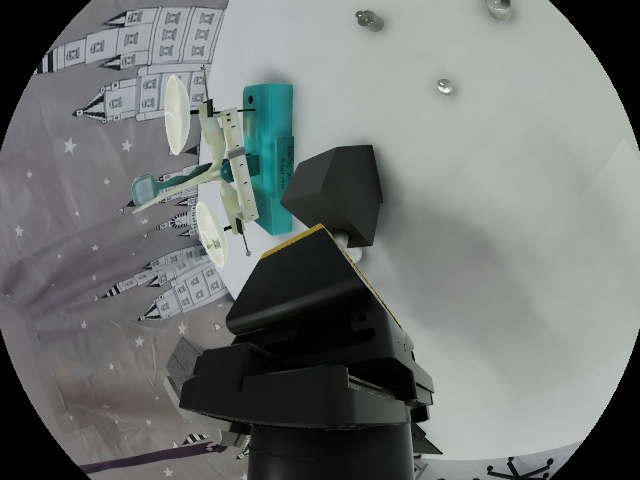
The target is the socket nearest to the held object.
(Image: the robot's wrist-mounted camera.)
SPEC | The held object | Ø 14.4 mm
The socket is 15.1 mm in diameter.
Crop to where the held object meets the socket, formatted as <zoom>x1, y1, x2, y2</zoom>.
<zoom>280, 180, 380, 280</zoom>
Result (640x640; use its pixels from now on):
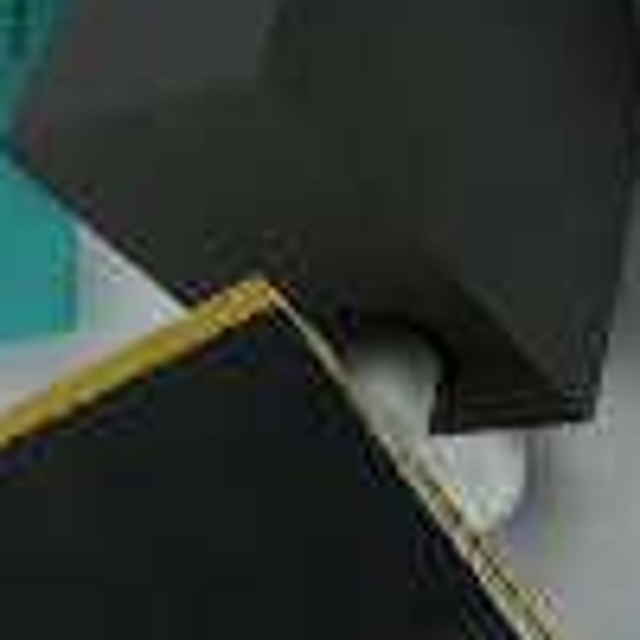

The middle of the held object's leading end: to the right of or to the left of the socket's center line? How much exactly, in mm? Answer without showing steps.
1.8 mm left

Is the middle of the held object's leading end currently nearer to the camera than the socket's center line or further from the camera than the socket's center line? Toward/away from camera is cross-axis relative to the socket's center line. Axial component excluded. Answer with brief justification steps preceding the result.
Leading end at (367, 356), socket at (387, 354)
Gap along the axis ≈ 2.0 mm
Pushed straight in, it lands at (372, 338)
Its miss has a component of 10.9 px nearer to the camera
Scale that way ≈ 4.96 px/mm
Offset = 10.9 / 4.96 = 2.2 mm
Answer: Nearer

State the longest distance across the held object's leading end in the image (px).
150

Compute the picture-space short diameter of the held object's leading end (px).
93

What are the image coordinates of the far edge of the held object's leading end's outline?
(355, 400)

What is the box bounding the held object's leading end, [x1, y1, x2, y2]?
[294, 305, 441, 404]

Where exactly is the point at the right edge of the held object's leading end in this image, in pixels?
(439, 377)

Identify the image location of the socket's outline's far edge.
(377, 388)

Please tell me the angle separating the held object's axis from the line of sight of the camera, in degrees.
52

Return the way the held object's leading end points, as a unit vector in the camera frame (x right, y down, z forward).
[0.27, -0.76, 0.59]

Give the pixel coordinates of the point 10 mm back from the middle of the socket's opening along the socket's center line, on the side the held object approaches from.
(362, 444)

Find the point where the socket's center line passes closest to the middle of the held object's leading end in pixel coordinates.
(382, 372)
